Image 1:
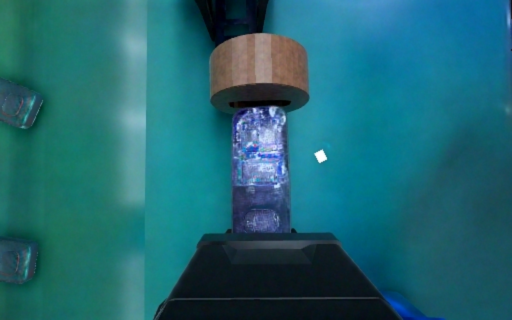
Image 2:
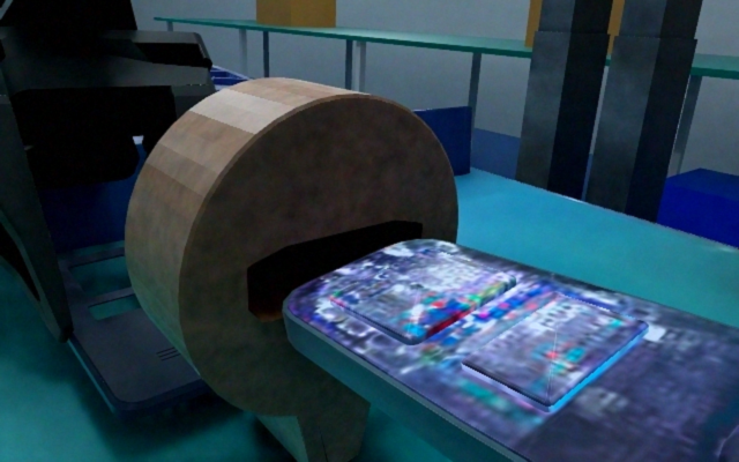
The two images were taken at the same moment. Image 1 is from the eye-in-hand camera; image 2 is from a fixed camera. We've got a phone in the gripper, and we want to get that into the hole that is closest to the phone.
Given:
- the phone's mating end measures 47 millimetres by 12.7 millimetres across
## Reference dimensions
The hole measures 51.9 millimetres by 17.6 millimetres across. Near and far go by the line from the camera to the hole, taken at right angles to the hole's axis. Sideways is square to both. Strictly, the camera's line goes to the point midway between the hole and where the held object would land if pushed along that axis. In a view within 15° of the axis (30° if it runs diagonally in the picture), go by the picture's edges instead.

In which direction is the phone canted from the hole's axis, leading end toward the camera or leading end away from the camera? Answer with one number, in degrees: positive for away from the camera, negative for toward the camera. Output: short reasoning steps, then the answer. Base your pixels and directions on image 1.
If it were straight, the phone would be seen about 73° from end-on
It's seen about 68° from end-on
Its back end leans 73 - 68 = 5° toward the camera, so its leading end points away from the camera
Answer: +5
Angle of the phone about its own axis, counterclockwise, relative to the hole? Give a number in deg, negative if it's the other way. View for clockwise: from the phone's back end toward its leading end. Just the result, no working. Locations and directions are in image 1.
+8
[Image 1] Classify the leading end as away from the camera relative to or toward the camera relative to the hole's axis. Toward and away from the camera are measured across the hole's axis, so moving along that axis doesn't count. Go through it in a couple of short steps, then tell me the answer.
Image 1: leading end at [259, 108], hole at [259, 104]
Image 2: leading end at [349, 279], hole at [344, 265]
Let g be the gap along the axis, d the offset away from image 1's camera, and s the offset to the right in image 1
s ≈ -0.3 mm
In image 1 it looks 3.4 mm out along the axis: 0.95 g + 0.31 d = 3.4
In image 2 it looks 2.1 mm across the axis (down is positive): 0.8 d - 0.6 s = 2.1
Solving: g = 2.8 mm, d = 2.4 mm
Answer: Away
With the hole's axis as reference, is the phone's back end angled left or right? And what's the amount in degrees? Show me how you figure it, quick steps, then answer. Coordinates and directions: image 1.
Leading end at [259, 108]
50 mm back along its center line: [260, 165]
If it were straight, that would be at [260, 166]
The difference has a component of 0.4 px left
At about 1.19 px/mm, that's 0.4 / 1.19 = 0.3 mm
Its back end leans asin(0.3 / 50) = 0° that way
Answer: 0°
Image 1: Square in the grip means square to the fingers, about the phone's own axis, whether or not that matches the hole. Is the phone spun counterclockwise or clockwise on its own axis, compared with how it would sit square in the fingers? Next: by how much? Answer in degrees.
Counterclockwise, 9°
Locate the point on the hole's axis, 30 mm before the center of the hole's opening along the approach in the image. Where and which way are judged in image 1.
[260, 139]
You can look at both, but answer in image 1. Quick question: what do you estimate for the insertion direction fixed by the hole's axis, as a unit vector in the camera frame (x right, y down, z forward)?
[-0.02, -1.00, 0.04]
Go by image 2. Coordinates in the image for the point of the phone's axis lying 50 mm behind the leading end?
[520, 355]
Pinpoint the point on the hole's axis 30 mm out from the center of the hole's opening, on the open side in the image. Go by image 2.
[431, 315]
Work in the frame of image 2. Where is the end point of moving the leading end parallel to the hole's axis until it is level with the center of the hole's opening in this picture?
[342, 275]
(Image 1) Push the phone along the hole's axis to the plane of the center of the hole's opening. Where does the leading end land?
[259, 104]
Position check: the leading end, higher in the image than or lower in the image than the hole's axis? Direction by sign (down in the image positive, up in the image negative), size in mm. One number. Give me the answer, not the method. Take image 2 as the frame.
+2.0
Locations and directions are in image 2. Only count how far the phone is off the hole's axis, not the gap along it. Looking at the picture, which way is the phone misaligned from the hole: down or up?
Down
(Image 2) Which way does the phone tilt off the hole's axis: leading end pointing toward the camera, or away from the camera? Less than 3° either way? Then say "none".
Away
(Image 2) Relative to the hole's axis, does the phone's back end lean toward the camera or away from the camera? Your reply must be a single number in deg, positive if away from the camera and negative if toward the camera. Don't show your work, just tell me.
-4
